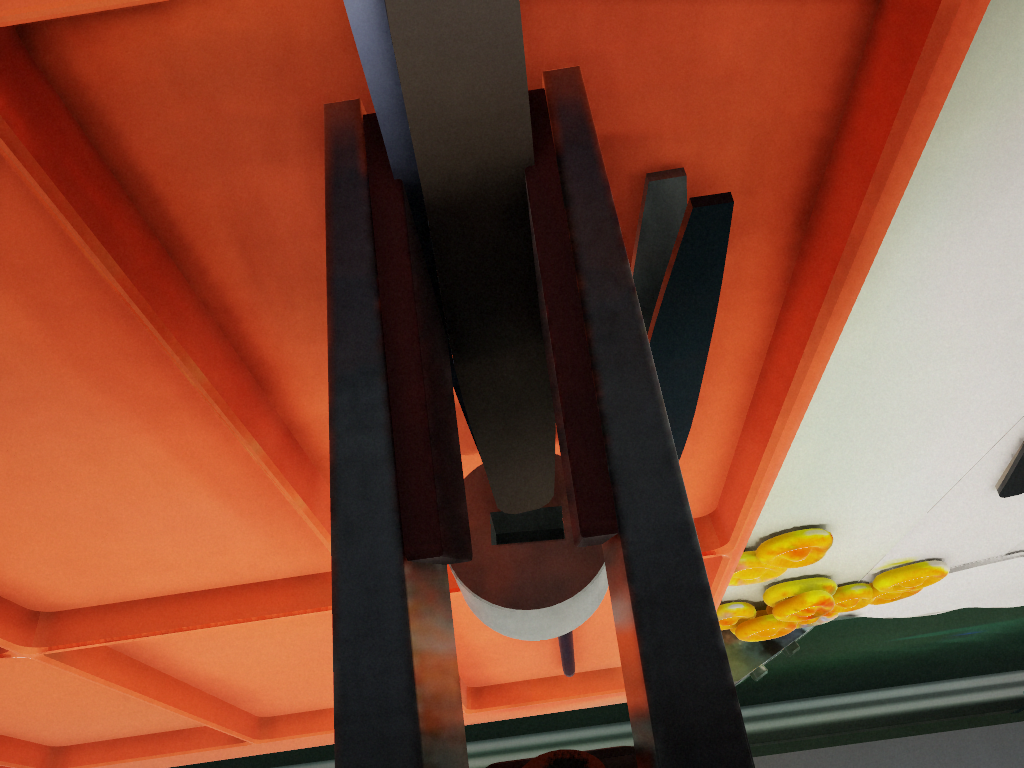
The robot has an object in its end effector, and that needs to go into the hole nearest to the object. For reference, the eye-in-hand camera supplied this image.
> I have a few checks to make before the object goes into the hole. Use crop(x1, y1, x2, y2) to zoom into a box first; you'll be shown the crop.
crop(440, 390, 630, 580)
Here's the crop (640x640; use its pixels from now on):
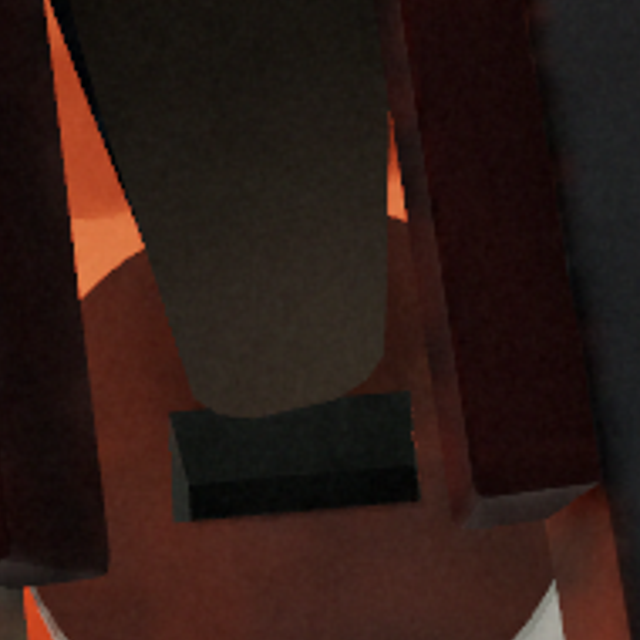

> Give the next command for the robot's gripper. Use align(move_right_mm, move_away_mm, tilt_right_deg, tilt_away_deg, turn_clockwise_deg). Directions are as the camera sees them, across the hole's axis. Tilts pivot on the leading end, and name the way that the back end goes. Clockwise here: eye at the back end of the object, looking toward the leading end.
align(-0.5, 0.1, 0, 0, 9)

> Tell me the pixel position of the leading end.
[287, 380]

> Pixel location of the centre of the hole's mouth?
[292, 455]

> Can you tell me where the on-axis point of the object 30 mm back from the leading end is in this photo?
[229, 75]

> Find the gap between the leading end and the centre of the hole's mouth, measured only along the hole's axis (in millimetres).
9.8 mm

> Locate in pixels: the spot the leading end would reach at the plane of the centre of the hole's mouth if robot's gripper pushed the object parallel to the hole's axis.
[301, 455]

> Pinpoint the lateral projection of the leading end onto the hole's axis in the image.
[278, 380]

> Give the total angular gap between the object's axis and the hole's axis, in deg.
0.6°
